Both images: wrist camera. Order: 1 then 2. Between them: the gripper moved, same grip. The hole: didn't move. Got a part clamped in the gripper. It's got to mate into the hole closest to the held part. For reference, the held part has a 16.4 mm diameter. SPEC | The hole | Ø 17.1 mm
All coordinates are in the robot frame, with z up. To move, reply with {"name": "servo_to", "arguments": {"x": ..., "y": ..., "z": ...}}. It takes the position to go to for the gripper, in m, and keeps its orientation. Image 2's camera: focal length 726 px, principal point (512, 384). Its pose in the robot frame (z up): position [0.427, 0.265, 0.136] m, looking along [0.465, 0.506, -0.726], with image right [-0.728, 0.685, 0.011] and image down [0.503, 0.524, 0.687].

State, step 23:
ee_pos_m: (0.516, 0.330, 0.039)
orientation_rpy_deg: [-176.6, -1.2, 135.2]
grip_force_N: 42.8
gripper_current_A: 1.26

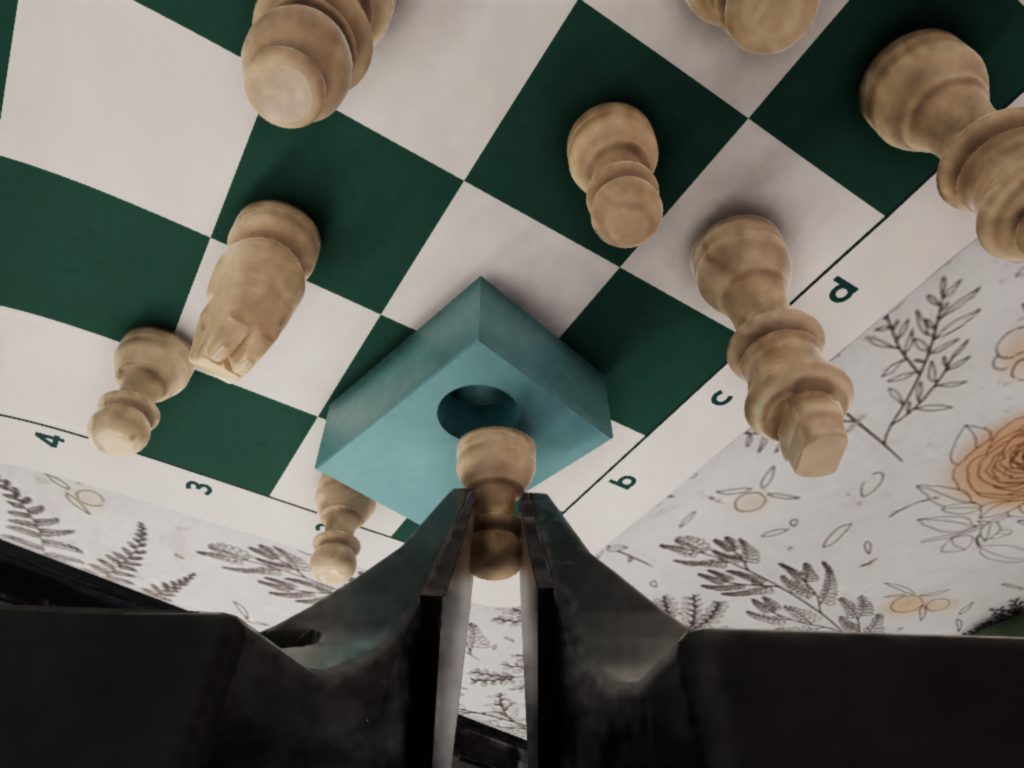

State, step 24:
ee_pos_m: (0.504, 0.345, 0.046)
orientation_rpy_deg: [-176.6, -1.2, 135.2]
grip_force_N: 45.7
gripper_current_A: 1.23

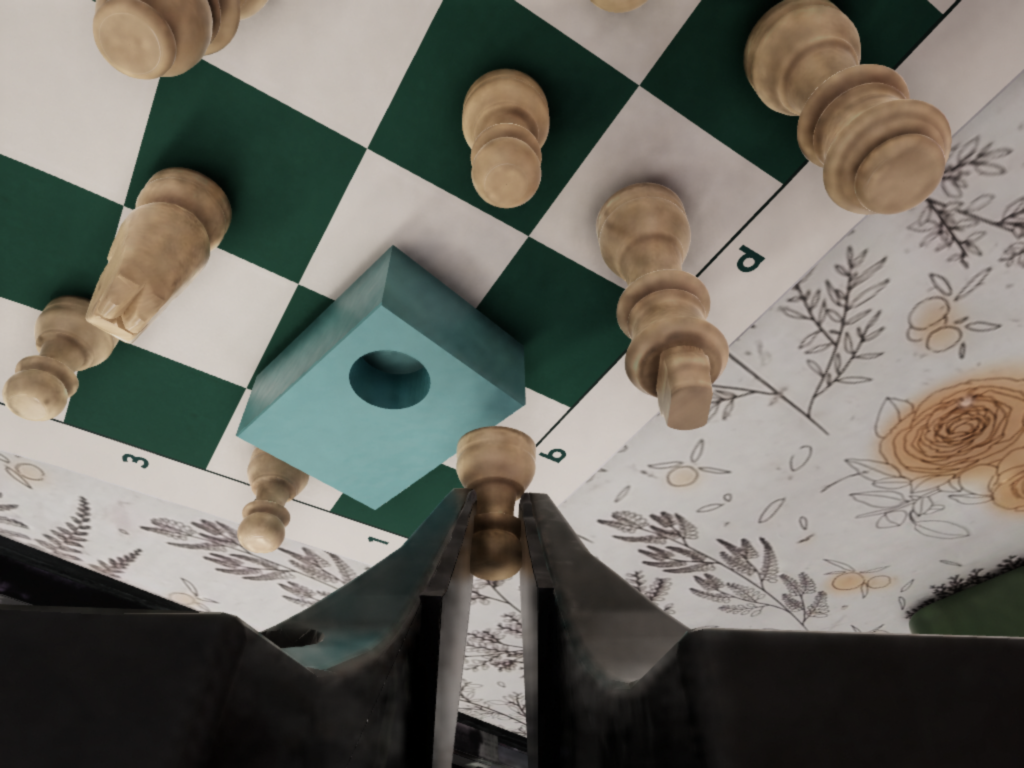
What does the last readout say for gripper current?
1.23 A
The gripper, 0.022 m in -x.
{"name": "servo_to", "arguments": {"x": 0.482, "y": 0.345, "z": 0.046}}
